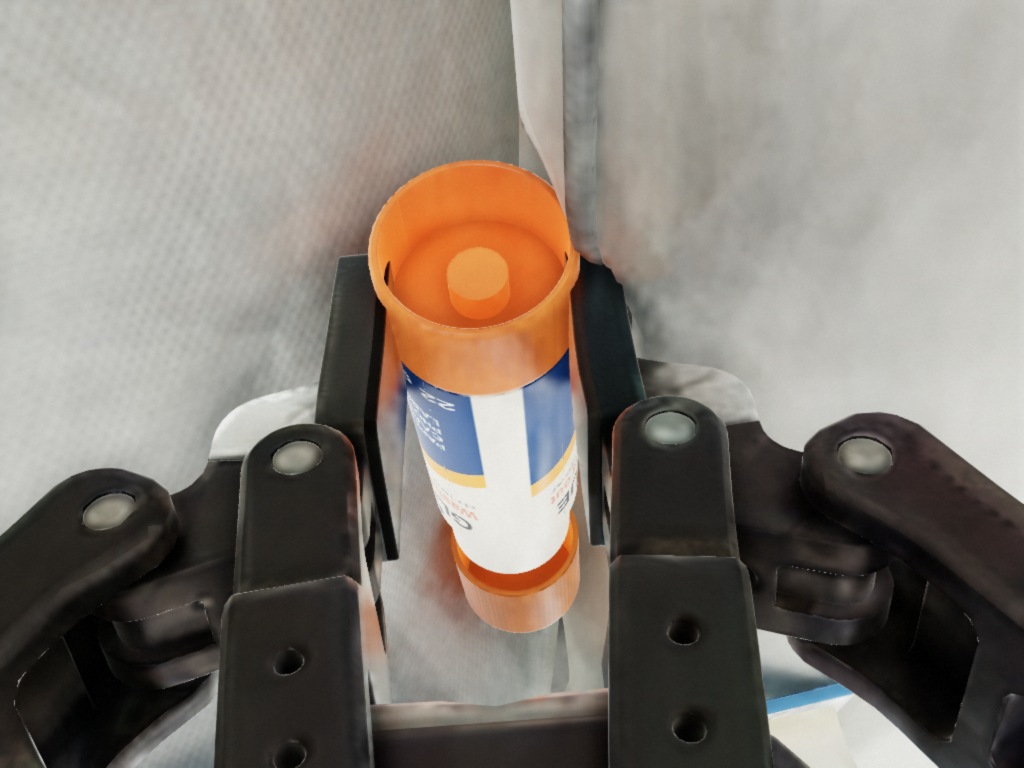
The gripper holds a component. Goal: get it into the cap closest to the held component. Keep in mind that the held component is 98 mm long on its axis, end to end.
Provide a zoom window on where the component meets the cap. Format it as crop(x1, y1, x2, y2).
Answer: crop(330, 230, 780, 680)
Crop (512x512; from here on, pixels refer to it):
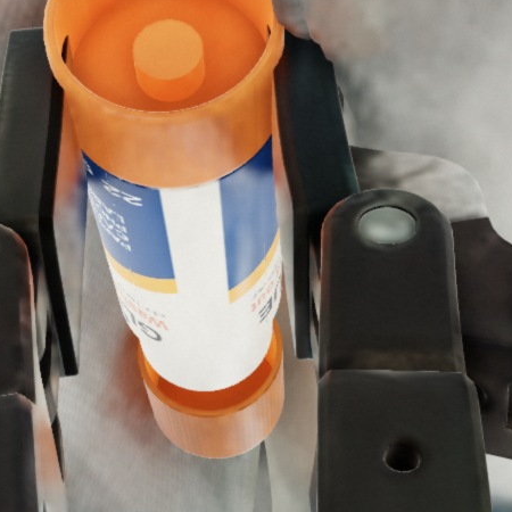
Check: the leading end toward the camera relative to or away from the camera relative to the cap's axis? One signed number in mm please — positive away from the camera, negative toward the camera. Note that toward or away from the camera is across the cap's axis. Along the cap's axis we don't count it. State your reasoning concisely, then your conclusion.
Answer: Leading end at [205, 326], cap at [209, 347]
Gap along the axis ≈ 12.7 mm
Pushed straight in, it lands at [210, 355]
Its miss has a component of 7.8 px toward the camera
Scale that way ≈ 5.03 px/mm
Offset = 7.8 / 5.03 = 1.6 mm
Answer: -1.6
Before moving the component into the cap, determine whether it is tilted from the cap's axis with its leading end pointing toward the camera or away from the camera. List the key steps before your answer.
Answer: Leading end at [205, 326]
50 mm back along its center line: [189, 204]
If it were straight, that would be at [181, 181]
The difference has a component of 23.6 px toward the camera
At about 6.05 px/mm, that's 23.6 / 6.05 = 3.9 mm
Its rear end leans asin(3.9 / 50) = 4° that way, so its leading end points away from the camera
Answer: Away
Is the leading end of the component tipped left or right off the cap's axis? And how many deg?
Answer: Left, 1°
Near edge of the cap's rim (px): [220, 410]
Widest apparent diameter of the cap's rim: 133 px
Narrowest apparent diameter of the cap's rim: 122 px
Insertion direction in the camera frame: [0.07, 0.51, 0.86]
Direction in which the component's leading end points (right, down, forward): [0.05, 0.45, 0.89]
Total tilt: 5°
